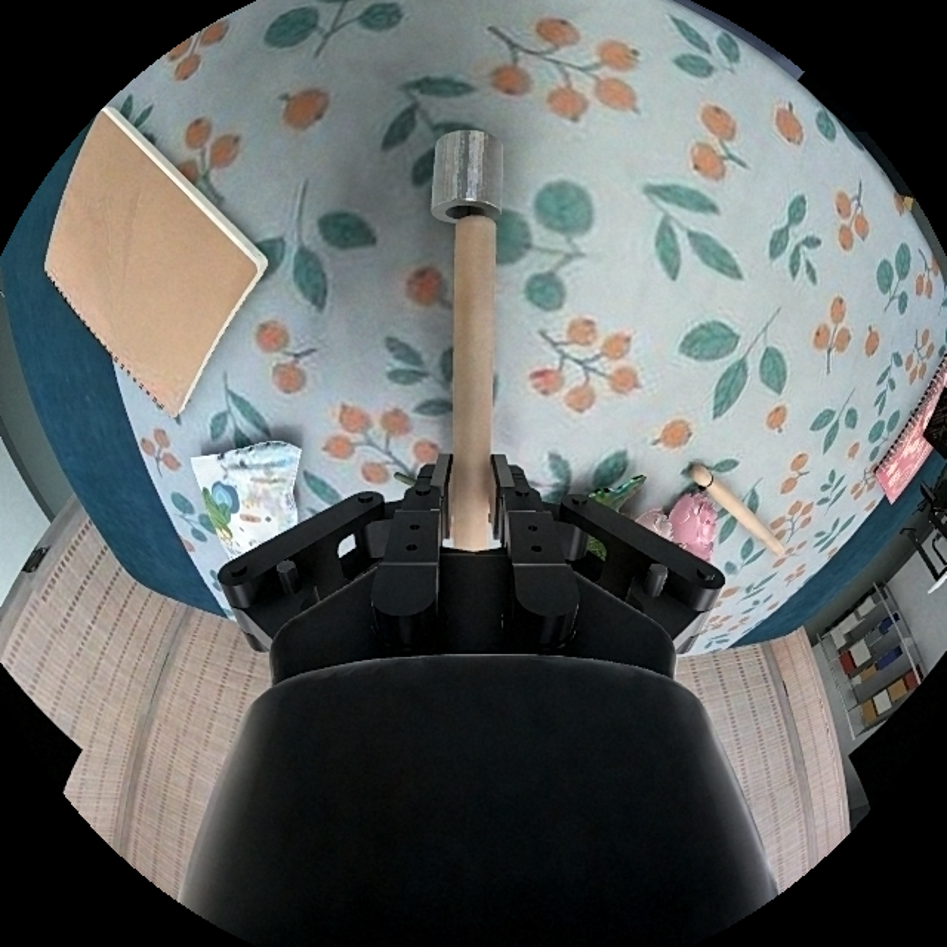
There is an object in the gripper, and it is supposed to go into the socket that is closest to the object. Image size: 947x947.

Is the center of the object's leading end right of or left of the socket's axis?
Right
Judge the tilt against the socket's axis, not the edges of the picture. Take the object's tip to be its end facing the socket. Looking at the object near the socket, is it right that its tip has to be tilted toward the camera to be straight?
No
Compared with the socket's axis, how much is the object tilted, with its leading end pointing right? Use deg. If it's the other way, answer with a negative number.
-1
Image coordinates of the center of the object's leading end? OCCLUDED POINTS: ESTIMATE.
(476, 217)
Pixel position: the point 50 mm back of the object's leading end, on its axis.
(473, 334)
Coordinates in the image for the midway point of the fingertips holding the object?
(471, 480)
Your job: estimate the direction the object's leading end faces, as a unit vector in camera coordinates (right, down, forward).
[0.02, -0.93, -0.37]
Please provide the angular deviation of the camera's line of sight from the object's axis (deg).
71°
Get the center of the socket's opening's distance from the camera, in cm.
15.6 cm
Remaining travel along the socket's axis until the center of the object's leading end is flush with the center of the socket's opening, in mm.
1.8 mm
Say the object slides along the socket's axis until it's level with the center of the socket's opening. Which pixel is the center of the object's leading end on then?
(476, 213)
